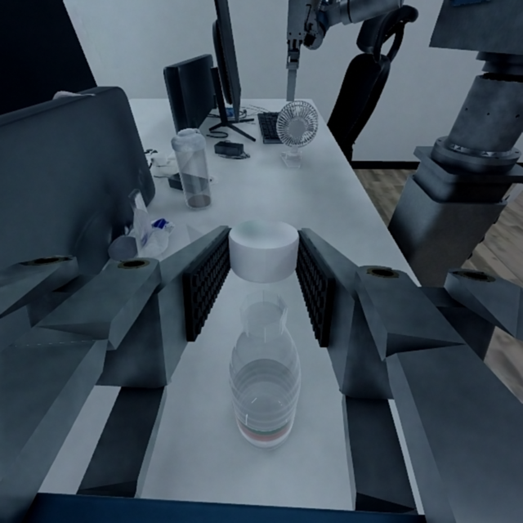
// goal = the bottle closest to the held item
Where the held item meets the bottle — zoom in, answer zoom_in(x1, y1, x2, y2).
zoom_in(200, 210, 360, 370)
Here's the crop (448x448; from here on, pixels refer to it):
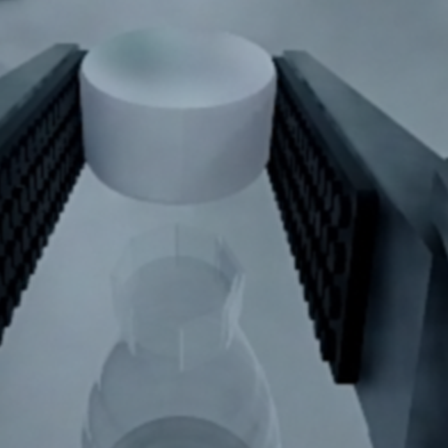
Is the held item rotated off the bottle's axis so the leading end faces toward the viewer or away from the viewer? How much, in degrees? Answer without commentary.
toward, 11 deg
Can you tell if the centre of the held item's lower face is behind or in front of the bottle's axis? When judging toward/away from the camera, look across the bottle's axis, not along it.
behind
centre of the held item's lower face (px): (176, 155)
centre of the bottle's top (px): (176, 272)
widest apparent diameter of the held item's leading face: 182 px
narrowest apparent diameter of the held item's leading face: 97 px
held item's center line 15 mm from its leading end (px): (178, 81)
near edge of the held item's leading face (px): (176, 209)
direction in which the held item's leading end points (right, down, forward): [-0.02, 0.86, 0.52]
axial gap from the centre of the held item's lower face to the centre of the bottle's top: 30.5 mm
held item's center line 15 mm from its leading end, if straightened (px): (176, 90)
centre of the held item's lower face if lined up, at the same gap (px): (177, 167)
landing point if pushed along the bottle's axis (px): (176, 261)
